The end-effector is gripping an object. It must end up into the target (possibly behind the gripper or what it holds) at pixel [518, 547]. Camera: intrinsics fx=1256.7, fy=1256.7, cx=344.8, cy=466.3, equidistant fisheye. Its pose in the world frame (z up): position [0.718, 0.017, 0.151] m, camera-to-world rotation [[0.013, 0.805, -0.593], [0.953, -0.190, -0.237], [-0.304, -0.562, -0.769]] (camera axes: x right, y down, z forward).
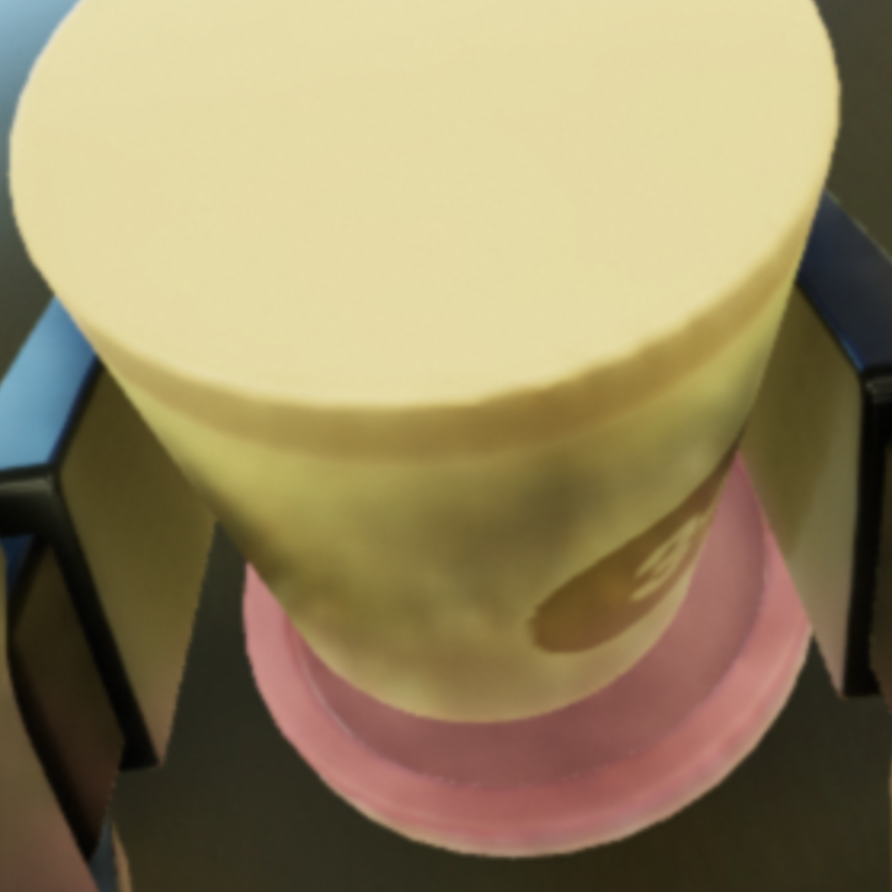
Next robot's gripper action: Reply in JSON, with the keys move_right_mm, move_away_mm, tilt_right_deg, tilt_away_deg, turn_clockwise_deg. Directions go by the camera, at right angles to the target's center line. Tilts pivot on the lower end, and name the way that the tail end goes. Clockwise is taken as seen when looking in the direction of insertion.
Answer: {"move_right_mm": 2.0, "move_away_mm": 0.0, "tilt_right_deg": -7, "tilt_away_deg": 6, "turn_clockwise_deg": 0}
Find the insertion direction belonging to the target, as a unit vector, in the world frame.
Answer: [0.00, 0.00, -1.00]
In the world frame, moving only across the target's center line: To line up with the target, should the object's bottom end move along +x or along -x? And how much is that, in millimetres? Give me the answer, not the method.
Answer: 0.5 mm -x
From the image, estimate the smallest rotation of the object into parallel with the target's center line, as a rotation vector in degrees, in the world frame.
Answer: [8, -4, 0]
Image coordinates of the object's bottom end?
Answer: [484, 522]
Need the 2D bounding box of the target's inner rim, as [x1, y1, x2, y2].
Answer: [286, 353, 769, 785]
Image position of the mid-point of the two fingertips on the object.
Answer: [453, 303]
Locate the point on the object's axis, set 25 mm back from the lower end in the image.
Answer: [458, 351]
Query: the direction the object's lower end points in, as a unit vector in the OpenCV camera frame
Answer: [0.17, 0.52, 0.84]
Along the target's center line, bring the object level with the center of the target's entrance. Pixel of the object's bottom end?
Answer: [498, 555]
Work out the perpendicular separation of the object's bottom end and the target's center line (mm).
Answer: 2.0
